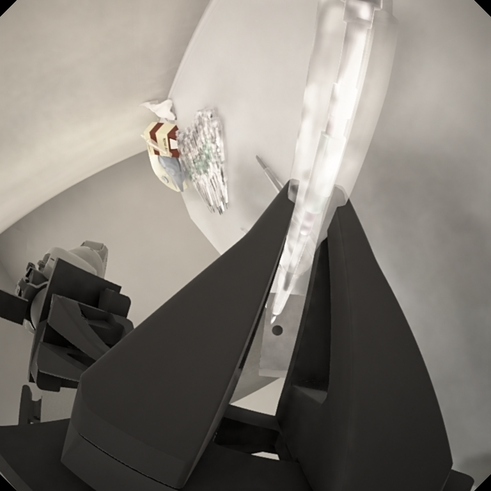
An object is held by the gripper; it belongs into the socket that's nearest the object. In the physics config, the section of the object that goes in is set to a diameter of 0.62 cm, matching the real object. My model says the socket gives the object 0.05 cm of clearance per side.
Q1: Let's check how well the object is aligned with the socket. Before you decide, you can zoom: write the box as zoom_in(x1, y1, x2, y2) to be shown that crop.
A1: zoom_in(220, 270, 320, 370)
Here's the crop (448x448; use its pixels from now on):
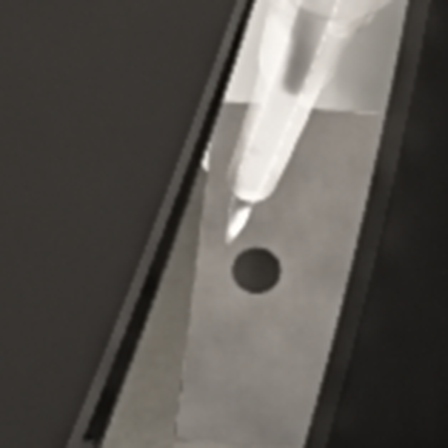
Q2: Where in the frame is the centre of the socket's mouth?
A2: [256, 270]
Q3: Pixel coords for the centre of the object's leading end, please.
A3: [231, 229]
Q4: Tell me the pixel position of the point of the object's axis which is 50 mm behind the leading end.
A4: [307, 29]
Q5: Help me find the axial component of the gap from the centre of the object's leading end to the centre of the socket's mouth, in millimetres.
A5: 15 mm
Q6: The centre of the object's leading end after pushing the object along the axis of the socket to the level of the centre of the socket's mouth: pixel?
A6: [226, 260]
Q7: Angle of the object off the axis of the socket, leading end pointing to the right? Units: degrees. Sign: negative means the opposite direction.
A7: -5
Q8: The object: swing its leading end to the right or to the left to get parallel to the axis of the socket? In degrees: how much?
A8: Right, 5°
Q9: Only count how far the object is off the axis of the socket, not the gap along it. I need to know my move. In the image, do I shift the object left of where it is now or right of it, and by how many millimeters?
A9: Right of it, 5 mm
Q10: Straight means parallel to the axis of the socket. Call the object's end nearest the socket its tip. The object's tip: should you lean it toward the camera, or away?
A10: away
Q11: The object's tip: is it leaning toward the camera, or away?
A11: toward
